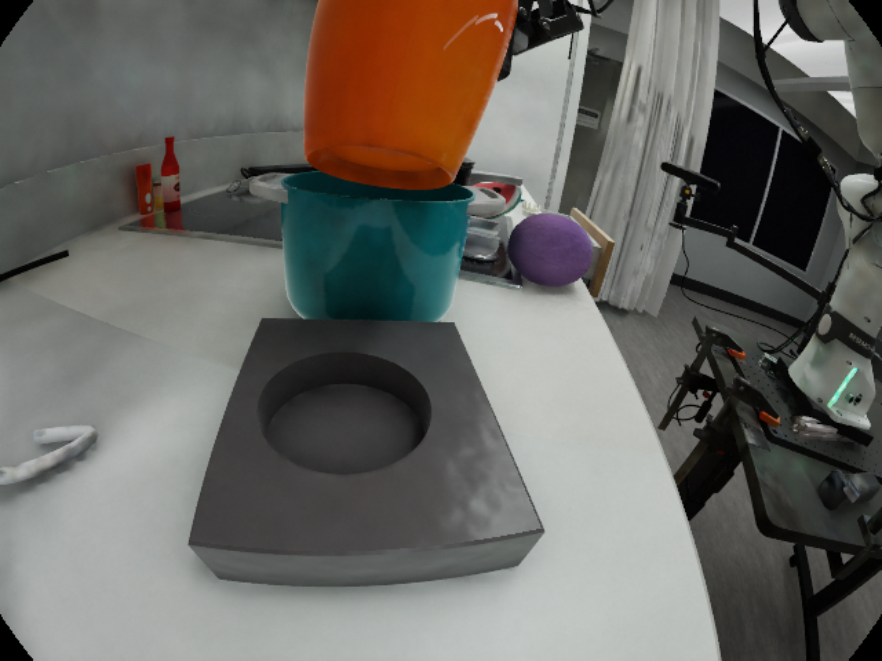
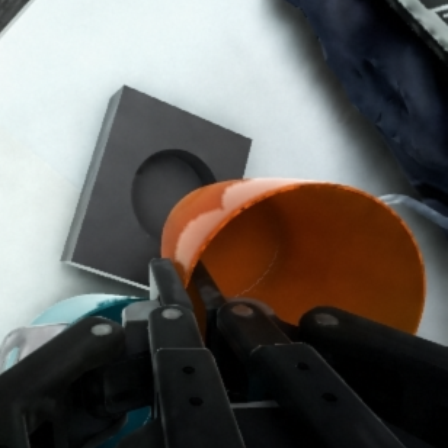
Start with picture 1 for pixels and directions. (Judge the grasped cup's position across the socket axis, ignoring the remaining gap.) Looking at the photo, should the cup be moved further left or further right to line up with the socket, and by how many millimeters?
Further left, 8 mm
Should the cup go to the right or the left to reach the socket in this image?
The left
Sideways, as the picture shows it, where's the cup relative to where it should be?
Too far right
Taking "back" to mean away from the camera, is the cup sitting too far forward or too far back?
too far back
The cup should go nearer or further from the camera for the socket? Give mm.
Nearer, 33 mm.
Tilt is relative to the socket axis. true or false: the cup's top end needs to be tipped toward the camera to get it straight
true
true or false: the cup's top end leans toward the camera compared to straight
false
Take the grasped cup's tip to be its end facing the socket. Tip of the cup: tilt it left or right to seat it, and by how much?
Right by 5.2°
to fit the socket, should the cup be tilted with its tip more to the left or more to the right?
right
